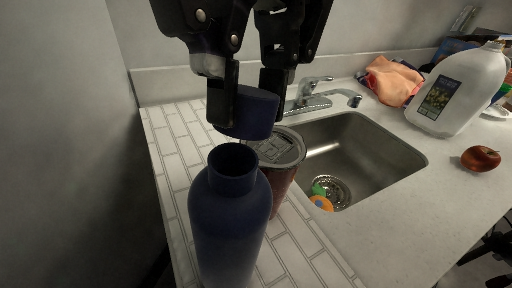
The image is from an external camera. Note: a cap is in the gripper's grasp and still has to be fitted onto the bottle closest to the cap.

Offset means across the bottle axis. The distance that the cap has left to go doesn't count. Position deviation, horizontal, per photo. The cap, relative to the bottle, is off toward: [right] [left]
Right
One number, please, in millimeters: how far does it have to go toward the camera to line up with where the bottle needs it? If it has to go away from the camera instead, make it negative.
+13.6 mm
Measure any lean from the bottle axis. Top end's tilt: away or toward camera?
away
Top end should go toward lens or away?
toward
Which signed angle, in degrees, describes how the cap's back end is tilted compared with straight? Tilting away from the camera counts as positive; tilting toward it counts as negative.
+17°
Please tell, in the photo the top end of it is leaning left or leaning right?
right
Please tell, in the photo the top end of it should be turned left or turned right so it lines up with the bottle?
left
